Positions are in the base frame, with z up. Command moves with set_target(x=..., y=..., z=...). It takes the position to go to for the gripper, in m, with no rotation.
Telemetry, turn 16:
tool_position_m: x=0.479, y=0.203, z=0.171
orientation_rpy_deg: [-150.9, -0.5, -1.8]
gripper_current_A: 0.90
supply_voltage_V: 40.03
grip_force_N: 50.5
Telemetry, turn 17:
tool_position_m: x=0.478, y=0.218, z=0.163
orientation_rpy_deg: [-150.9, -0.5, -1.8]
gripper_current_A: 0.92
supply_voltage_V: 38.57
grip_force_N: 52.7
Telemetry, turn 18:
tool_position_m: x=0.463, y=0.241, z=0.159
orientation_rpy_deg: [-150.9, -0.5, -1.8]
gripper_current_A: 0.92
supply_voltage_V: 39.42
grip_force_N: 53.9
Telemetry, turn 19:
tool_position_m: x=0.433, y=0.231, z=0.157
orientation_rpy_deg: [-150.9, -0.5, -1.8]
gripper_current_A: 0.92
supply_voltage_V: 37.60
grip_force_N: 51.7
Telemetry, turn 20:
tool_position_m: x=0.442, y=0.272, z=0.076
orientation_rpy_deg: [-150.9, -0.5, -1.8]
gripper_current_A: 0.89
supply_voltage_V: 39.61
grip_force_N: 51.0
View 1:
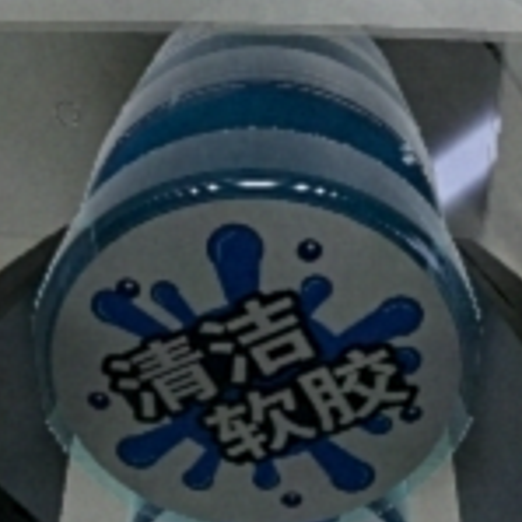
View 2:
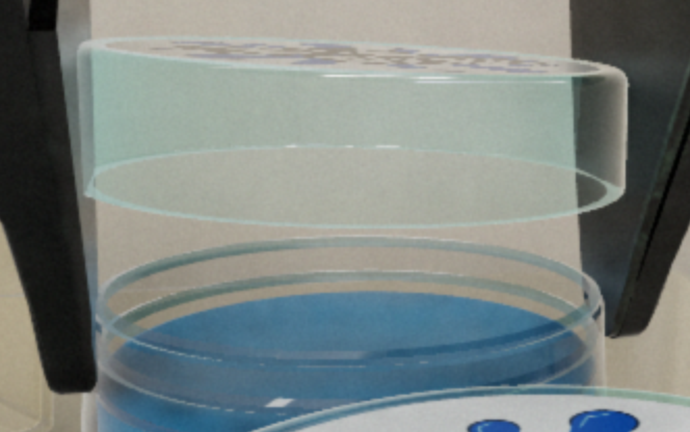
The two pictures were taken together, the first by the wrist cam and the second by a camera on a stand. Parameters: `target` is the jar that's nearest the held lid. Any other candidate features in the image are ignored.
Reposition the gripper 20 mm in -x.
set_target(x=0.422, y=0.272, z=0.076)
